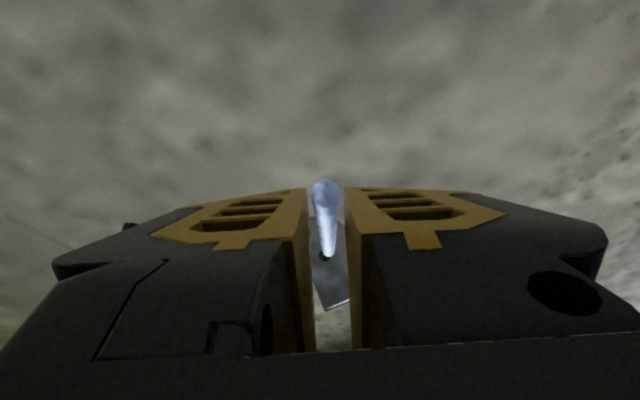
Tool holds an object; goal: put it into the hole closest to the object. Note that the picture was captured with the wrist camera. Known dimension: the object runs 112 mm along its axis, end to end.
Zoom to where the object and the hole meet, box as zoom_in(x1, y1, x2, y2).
zoom_in(280, 220, 380, 320)
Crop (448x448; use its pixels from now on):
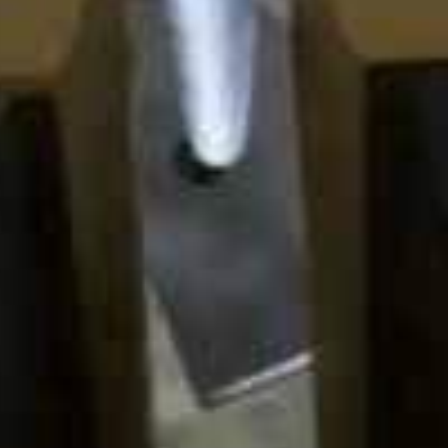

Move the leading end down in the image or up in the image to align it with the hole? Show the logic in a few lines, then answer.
Leading end at (217, 136), hole at (199, 157)
Gap along the axis ≈ 32.6 mm
Pushed straight in, it lands at (222, 177)
Its miss has a component of 20.2 px down in the image
Scale that way ≈ 7.89 px/mm
Offset = 20.2 / 7.89 = 2.6 mm
=> Up

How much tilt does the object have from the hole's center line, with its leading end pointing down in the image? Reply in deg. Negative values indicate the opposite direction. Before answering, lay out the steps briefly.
Leading end at (217, 136)
50 mm back along its center line: (213, 68)
If it were straight, that would be at (206, 38)
The difference has a component of 29.9 px down in the image
At about 12.05 px/mm, that's 29.9 / 12.05 = 2.5 mm
Its back end leans asin(2.5 / 50) = 3° that way, so its leading end points up in the image
=> -3

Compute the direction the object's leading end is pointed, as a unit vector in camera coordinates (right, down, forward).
[0.03, 0.24, 0.97]
